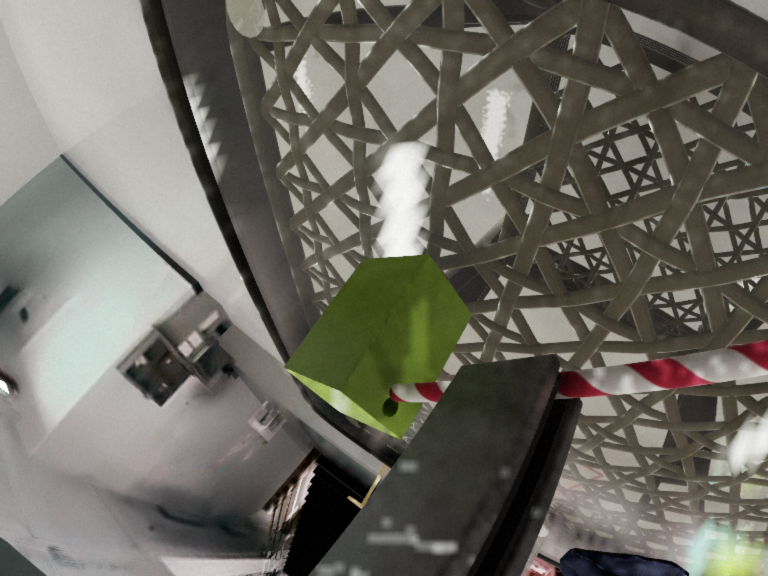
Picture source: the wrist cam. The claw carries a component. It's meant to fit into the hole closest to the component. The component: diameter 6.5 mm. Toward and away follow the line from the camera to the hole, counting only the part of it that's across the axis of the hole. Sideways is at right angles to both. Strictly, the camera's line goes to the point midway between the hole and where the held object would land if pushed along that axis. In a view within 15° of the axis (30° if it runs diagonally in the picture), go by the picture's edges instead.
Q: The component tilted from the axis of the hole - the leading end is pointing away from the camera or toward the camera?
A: Away
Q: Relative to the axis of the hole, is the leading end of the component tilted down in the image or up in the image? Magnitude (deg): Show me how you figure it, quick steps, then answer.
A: Leading end at [396, 392]
50 mm back along its center line: [513, 388]
If it were straight, that would be at [517, 427]
The difference has a component of 35.0 px up in the image
At about 3.7 px/mm, that's 35.0 / 3.7 = 9.5 mm
Its tail end leans asin(9.5 / 50) = 11° that way, so its leading end points down in the image
So: Down, 11°
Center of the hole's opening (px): [390, 407]
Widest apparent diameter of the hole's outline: 21 px
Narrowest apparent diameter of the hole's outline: 15 px
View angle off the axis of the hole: 44°
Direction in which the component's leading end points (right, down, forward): [-0.59, 0.21, 0.78]
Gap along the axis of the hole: 1.7 mm
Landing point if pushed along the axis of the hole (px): [393, 391]
